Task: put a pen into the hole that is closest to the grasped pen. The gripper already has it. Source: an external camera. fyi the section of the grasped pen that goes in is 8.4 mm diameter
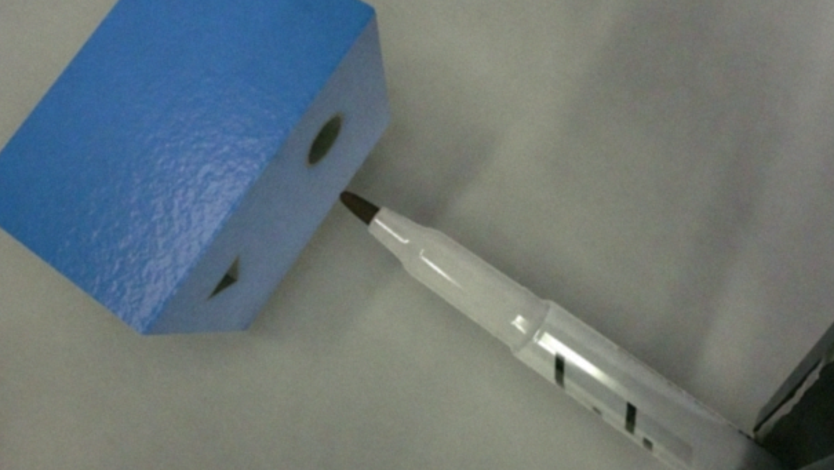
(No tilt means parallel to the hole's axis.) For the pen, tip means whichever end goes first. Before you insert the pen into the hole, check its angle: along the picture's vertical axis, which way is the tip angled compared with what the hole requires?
Up
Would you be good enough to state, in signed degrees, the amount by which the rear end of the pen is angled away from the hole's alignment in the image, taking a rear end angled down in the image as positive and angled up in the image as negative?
+2°
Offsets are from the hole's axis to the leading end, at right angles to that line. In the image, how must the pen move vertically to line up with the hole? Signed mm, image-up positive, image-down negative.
+5.9 mm
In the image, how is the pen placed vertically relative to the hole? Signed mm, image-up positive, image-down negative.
-5.9 mm
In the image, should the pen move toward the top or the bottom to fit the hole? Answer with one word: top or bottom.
top
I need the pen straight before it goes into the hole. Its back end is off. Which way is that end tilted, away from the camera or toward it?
Away from the camera.
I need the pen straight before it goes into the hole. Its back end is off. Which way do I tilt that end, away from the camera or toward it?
Toward the camera.
